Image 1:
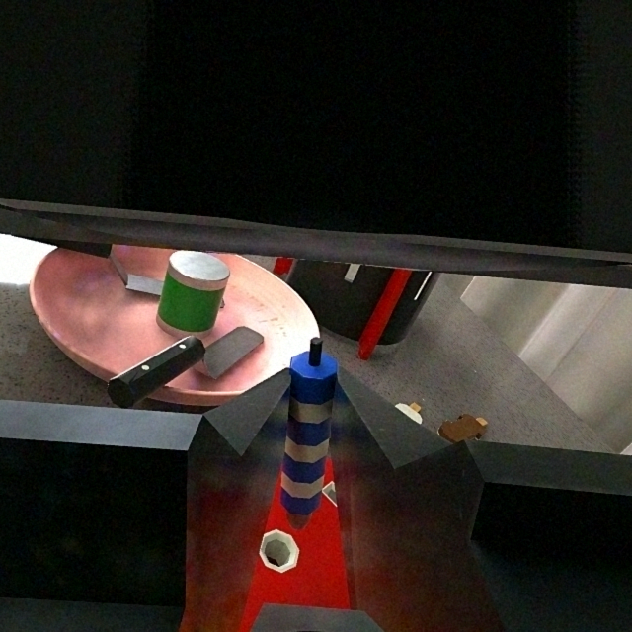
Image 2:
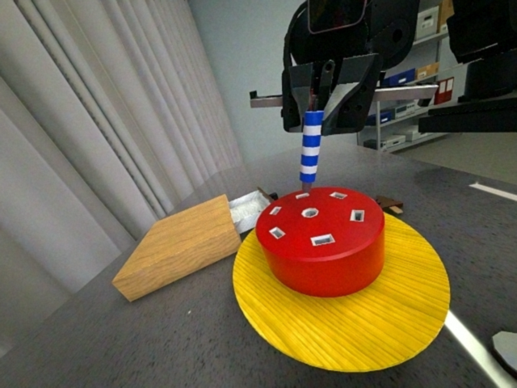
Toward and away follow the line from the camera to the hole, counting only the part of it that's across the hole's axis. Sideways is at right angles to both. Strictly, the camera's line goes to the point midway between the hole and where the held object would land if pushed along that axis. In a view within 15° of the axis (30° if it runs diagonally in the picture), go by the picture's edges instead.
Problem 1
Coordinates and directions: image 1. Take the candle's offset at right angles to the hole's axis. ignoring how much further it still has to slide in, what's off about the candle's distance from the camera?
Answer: it's too close
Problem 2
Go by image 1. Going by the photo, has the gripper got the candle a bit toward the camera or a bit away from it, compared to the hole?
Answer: A bit toward the camera, 2.5 mm.
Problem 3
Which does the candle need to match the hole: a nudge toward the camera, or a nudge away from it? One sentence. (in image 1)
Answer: It needs a nudge away from the camera.
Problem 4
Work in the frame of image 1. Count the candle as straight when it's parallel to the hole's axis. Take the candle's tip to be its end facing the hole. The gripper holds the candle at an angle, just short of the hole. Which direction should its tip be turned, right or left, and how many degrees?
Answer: Left, 15 degrees
